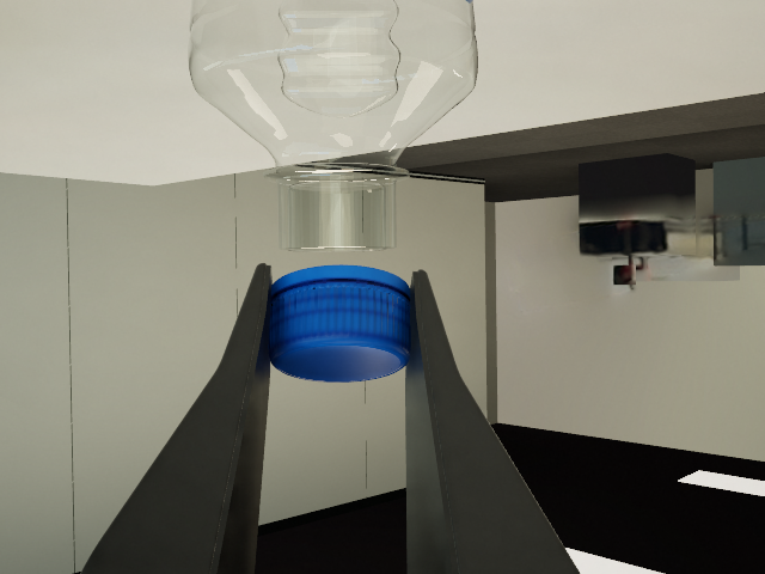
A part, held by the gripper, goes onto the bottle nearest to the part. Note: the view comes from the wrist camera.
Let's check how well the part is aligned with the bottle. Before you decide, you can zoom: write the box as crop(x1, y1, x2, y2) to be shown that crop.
crop(200, 180, 450, 430)
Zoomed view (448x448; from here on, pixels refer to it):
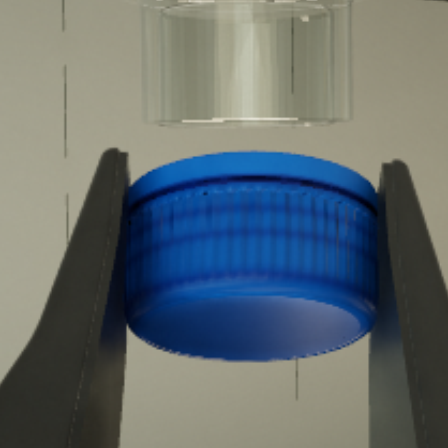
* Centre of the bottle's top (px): [247, 124]
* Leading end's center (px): [251, 203]
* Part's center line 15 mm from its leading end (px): [252, 317]
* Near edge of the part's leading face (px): [251, 150]
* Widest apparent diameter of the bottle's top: 212 px
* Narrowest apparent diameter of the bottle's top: 7 px
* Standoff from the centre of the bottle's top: 10 mm
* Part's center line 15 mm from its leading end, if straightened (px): [253, 322]
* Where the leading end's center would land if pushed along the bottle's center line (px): [250, 124]
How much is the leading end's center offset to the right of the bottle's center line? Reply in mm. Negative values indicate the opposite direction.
0
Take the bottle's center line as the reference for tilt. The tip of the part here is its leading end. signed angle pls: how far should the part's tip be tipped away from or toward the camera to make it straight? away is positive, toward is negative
-24°
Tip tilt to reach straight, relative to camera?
24° toward the camera.
